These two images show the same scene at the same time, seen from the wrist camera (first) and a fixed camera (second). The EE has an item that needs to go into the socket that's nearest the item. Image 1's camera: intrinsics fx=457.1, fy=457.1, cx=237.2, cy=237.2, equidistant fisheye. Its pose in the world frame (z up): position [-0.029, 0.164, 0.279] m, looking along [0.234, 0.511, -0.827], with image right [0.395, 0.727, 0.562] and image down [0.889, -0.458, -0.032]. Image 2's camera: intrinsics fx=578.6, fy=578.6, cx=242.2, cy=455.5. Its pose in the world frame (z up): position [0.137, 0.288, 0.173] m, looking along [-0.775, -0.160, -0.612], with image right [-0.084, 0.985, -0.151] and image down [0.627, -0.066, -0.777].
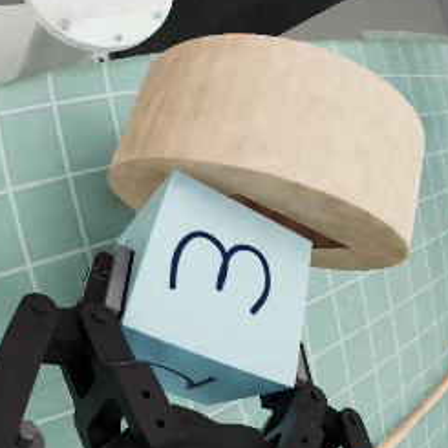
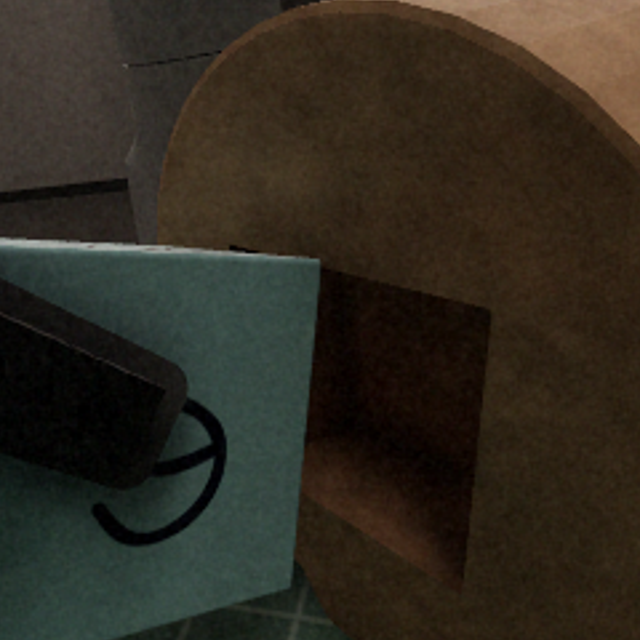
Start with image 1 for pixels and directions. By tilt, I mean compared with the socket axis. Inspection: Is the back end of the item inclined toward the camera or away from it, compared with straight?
The back end is inclined 21° toward the camera.
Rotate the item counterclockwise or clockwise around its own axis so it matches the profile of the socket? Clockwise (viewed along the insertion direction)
clockwise
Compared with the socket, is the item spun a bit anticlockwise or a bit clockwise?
anticlockwise
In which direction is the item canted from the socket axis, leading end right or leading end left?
left
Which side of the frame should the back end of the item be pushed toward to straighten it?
Left
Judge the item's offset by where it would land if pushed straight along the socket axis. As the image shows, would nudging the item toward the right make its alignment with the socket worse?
No
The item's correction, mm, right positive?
20 mm
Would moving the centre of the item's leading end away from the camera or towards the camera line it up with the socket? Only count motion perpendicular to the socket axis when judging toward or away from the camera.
away
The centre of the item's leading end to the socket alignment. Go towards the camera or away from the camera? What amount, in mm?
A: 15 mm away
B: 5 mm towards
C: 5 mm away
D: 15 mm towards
A
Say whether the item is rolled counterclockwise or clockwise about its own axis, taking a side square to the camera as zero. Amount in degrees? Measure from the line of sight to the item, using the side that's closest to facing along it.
21 degrees clockwise
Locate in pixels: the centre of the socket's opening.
[254, 227]
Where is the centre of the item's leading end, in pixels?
[207, 240]
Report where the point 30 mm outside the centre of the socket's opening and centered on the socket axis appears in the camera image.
[239, 284]
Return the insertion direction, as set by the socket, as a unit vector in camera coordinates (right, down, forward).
[0.26, -0.94, 0.21]
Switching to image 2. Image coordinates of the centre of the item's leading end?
[226, 399]
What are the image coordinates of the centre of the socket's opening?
[343, 416]
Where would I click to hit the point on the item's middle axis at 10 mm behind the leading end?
[189, 403]
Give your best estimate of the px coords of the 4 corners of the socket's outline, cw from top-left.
[228, 244], [492, 309], [461, 595], [268, 470]
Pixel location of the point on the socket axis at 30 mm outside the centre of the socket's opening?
[244, 480]
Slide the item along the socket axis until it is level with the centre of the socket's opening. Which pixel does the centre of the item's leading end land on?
[272, 373]
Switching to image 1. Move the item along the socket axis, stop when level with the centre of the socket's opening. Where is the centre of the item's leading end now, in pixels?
[216, 209]
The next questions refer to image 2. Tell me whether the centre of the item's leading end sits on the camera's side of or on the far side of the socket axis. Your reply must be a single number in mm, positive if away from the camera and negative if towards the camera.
18
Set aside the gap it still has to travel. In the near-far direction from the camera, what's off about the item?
It's too far from the camera.
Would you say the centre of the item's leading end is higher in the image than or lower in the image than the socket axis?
higher
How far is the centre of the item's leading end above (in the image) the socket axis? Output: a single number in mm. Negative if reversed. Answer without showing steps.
18
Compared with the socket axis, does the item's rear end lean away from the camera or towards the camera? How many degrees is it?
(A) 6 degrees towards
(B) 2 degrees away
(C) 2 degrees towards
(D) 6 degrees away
A
